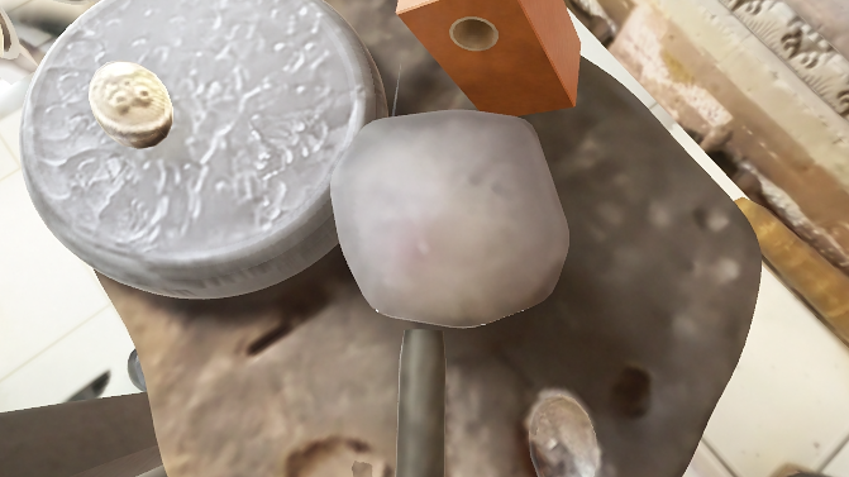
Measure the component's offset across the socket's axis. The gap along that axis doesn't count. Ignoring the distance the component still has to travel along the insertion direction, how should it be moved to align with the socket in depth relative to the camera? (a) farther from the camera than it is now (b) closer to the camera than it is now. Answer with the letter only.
b
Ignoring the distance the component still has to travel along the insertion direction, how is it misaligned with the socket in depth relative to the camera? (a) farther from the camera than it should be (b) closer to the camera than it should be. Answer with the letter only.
a
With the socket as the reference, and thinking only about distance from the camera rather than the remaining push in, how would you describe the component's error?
Further from the camera than the target
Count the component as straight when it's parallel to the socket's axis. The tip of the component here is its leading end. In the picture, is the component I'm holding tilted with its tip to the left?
Yes
